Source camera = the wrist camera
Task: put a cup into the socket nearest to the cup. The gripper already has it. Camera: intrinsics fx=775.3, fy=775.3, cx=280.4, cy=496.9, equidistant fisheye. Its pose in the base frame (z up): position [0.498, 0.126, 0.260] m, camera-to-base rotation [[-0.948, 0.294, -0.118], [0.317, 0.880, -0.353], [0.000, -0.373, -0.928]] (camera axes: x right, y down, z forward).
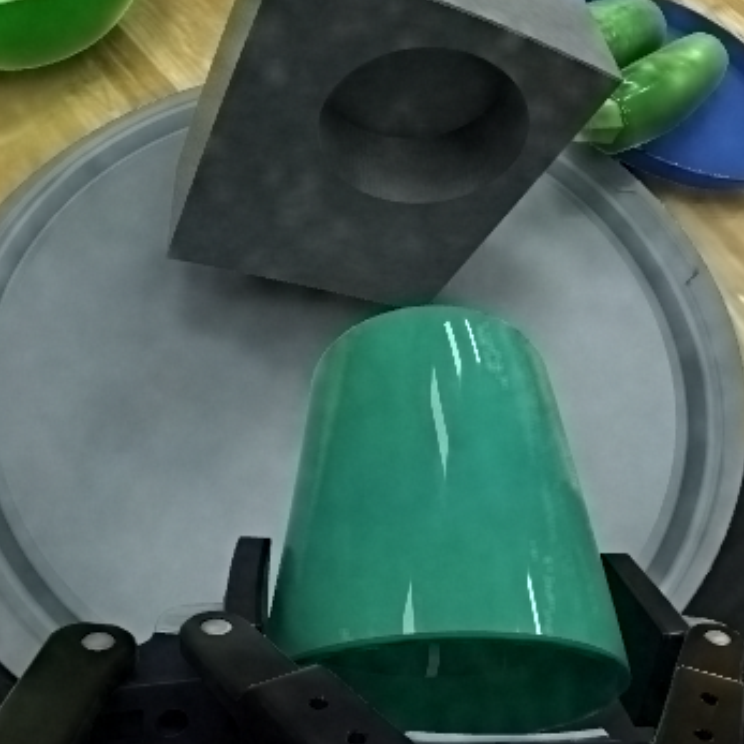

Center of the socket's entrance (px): (424, 131)
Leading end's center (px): (431, 377)
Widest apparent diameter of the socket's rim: 212 px
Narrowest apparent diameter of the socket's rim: 155 px
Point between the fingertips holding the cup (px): (429, 572)
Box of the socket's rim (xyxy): [318, 47, 529, 202]
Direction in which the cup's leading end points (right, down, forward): [0.07, -0.87, 0.49]
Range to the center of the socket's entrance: 24.8 cm
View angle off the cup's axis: 51°
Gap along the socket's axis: 86.8 mm
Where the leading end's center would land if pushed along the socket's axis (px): (402, 141)
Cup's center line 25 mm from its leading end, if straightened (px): (439, 469)
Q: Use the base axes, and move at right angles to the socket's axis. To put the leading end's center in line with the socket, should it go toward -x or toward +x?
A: -x
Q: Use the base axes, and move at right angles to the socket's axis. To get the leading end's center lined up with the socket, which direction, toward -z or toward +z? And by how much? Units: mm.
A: 4.6 mm +z
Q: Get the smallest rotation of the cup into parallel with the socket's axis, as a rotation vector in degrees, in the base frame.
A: [-7, 2, 4]
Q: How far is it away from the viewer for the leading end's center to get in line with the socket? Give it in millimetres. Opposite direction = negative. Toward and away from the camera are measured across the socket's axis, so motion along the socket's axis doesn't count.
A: -2.9
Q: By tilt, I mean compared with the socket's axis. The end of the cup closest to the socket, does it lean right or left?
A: It leans right.
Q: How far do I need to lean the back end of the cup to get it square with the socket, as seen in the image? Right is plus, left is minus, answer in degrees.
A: 2°
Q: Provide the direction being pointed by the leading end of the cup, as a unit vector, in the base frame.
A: [-0.38, -0.92, -0.13]
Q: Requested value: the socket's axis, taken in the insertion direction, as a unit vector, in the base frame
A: [-0.32, -0.95, 0.00]
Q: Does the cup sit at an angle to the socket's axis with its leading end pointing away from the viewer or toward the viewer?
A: Away
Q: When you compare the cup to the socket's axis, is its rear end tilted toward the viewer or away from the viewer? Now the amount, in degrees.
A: 8° toward
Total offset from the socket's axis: 7.7 mm
